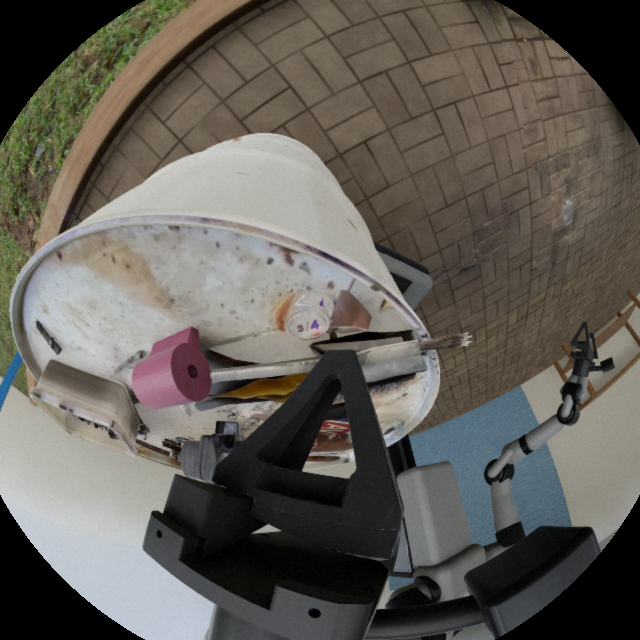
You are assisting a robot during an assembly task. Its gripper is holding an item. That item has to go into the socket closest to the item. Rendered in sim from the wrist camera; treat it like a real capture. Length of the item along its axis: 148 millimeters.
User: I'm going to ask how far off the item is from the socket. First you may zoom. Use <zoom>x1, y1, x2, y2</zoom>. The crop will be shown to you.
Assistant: <zoom>170, 320, 270, 420</zoom>
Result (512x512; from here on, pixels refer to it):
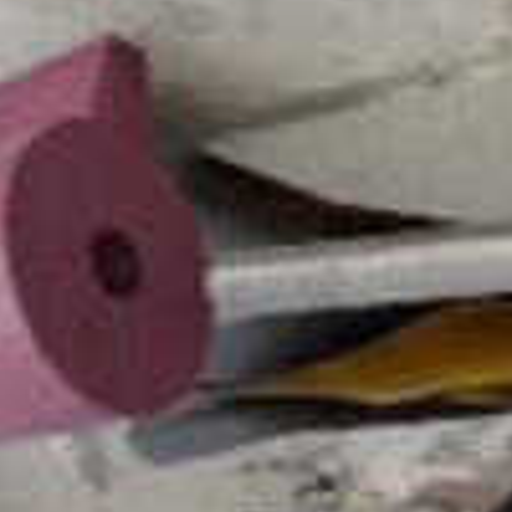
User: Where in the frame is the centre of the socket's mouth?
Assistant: x=116, y=263
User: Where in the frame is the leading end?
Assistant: x=219, y=285
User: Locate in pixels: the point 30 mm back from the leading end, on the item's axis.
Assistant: x=425, y=267
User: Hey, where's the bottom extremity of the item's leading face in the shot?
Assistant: x=225, y=315
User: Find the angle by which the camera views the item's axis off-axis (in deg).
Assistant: 50°
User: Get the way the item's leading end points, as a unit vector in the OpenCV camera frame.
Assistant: [-0.96, 0.17, 0.24]
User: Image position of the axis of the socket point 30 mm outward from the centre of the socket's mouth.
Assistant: x=288, y=209
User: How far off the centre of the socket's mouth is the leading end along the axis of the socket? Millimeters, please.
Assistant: 20 mm
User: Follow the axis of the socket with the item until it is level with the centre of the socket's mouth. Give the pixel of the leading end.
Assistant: x=110, y=316
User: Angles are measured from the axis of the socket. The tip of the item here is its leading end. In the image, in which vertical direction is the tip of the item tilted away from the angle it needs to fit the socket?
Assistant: Up
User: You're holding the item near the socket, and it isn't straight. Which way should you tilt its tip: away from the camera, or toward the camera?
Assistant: toward
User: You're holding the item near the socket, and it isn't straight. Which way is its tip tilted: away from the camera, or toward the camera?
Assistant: away
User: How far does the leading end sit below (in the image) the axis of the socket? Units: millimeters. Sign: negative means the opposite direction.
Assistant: +6
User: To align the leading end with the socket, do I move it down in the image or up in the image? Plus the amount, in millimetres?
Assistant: Up, 6 mm
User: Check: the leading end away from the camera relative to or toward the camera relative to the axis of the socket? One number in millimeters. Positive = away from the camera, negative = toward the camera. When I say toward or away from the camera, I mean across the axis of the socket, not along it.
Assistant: -4
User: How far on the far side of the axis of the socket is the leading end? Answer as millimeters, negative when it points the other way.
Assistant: -4
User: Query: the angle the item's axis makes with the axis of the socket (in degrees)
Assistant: 9°
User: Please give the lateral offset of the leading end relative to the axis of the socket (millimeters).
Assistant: 8 mm
